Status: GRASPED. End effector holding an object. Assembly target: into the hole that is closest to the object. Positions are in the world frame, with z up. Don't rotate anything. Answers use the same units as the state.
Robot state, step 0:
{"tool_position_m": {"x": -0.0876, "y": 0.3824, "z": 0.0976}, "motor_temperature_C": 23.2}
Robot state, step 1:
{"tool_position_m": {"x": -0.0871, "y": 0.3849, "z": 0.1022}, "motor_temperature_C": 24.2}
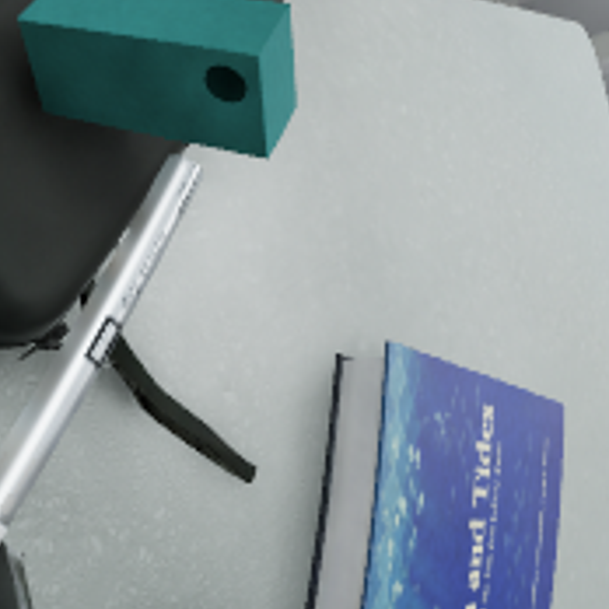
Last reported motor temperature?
24.2 C
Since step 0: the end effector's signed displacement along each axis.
{"x": 0.0005, "y": 0.0025, "z": 0.0046}
